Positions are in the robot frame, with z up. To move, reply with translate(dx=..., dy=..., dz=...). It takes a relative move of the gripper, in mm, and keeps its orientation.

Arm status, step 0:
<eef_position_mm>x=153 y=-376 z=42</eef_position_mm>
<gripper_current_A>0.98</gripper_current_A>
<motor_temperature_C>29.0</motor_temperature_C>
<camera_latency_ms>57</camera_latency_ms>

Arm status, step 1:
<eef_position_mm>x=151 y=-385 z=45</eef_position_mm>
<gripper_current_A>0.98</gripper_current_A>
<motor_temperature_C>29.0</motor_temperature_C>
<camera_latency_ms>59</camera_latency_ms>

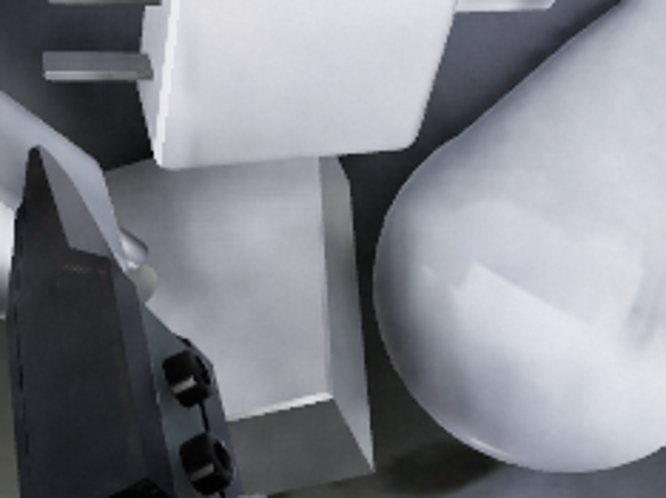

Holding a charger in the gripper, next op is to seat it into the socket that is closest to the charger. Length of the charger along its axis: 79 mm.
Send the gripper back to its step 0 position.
translate(dx=2, dy=9, dz=-3)
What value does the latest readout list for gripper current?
0.98 A
